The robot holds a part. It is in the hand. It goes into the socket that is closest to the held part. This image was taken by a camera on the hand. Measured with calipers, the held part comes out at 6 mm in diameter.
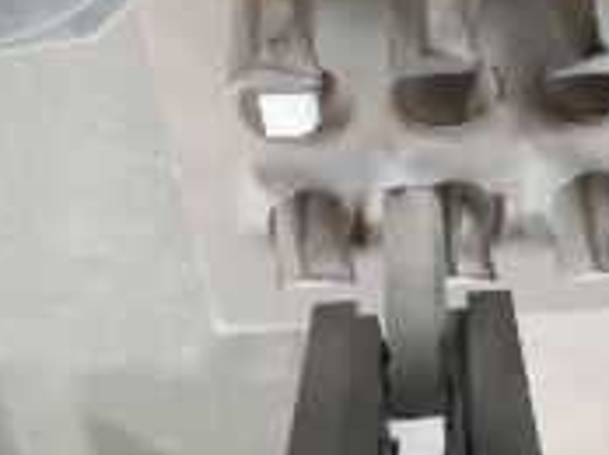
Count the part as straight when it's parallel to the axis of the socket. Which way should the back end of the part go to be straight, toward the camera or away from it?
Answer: Toward the camera, by 10°.
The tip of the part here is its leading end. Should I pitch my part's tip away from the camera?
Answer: Yes.
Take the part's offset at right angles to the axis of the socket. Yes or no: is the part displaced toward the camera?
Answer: No
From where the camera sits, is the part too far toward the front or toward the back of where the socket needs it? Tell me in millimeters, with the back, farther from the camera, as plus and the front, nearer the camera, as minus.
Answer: +2 mm
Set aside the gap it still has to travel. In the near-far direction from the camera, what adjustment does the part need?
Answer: Move it nearer the camera.
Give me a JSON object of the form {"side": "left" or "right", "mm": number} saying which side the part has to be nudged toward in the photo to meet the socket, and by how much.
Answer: {"side": "right", "mm": 4}
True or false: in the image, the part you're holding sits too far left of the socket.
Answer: True
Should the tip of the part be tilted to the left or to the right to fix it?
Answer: The tip should be tilted to the right.
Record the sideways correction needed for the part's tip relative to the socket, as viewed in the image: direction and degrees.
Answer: Right, 2°
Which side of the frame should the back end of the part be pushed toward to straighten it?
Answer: Left
